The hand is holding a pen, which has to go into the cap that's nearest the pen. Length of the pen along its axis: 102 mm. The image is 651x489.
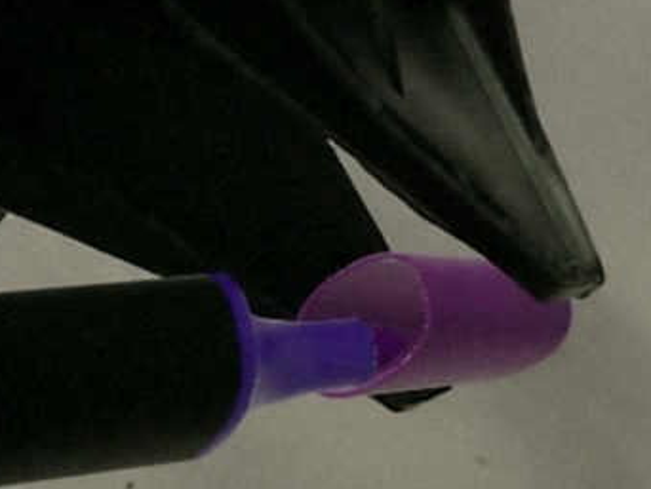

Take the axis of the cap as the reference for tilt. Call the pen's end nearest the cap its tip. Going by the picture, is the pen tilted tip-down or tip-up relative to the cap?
tip-up
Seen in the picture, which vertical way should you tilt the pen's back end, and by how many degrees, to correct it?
Up, 3°
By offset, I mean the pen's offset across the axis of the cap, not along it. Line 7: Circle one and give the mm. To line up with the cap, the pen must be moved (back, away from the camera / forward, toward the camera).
Back, away from the camera, 12.0 mm
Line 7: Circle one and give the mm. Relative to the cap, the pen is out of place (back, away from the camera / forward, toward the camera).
Forward, toward the camera, 12.0 mm
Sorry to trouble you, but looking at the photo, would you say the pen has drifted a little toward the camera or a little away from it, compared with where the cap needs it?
toward
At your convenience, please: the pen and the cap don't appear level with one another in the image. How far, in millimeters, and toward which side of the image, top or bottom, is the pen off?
Toward the bottom, 2.7 mm
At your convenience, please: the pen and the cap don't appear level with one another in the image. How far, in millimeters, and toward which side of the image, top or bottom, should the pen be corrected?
Toward the top, 2.7 mm
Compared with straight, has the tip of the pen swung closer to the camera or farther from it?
closer
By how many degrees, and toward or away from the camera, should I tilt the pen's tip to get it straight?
12 degrees, away from the camera.
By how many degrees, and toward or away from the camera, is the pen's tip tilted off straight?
12 degrees, toward the camera.
